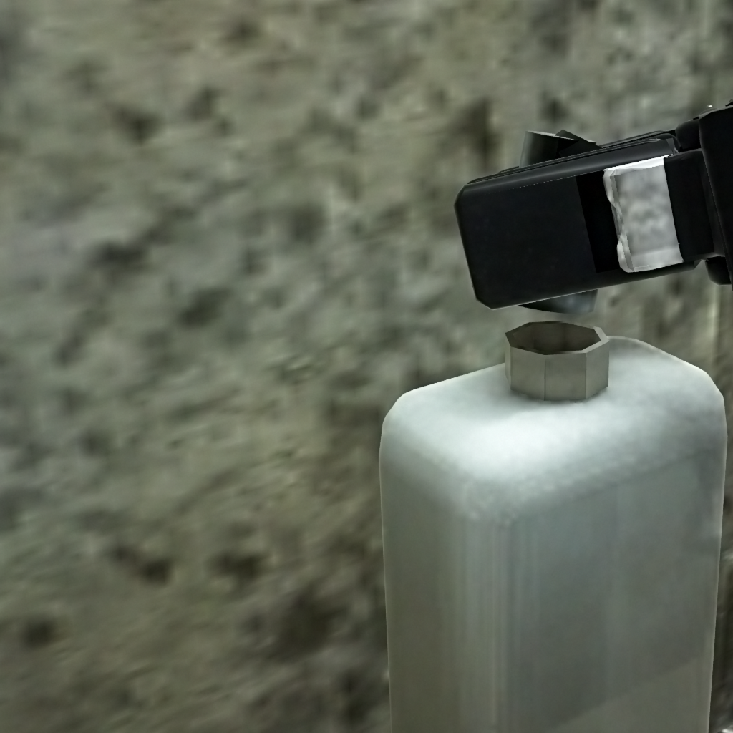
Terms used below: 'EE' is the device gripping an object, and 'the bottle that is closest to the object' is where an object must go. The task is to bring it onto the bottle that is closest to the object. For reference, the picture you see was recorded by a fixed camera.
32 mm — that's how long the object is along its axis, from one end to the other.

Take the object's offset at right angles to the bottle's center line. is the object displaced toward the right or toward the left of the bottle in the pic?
toward the left
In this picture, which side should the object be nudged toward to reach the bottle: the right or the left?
It should be nudged toward the right.
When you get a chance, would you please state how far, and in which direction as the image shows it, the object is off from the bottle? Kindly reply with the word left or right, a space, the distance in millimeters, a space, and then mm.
left 4.6 mm
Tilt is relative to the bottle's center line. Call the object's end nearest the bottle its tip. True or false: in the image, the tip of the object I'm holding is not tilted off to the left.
False
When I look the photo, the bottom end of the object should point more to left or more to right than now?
right
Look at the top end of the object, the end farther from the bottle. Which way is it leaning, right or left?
Right
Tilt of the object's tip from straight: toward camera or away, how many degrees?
Toward, 10°
